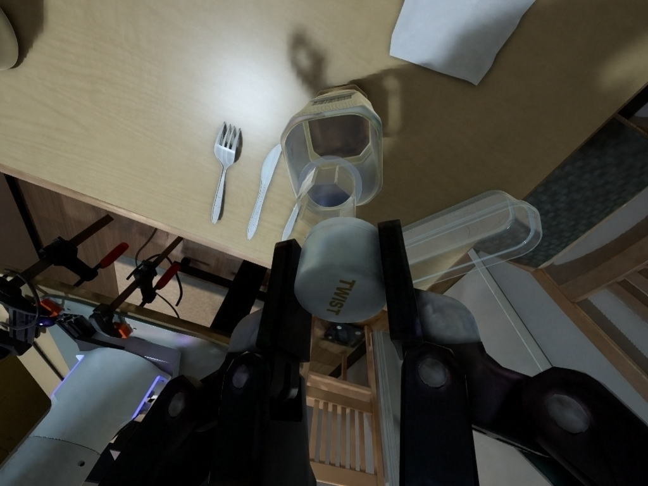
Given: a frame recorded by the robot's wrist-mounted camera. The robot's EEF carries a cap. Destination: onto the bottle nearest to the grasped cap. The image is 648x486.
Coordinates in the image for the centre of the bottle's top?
(326,208)

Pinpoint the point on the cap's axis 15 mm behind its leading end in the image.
(340,281)

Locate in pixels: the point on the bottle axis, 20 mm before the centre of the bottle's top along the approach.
(322,235)

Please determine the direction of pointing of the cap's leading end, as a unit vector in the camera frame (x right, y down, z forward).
[0.13, -0.64, 0.75]

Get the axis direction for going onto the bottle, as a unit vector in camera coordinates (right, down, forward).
[0.08, -0.60, 0.80]

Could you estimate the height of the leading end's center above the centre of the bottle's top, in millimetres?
20 mm

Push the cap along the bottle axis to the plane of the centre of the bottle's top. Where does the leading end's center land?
(344,223)

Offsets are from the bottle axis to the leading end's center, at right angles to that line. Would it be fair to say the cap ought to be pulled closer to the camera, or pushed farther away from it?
pulled

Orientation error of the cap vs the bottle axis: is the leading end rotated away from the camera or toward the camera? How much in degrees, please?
toward, 3 degrees

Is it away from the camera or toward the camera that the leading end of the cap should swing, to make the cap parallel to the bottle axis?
away

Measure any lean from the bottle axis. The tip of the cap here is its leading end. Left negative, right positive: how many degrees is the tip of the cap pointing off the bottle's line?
3°

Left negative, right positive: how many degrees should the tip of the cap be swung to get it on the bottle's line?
-3°

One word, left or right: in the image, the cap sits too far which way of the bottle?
right

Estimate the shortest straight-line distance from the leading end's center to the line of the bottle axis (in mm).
11 mm
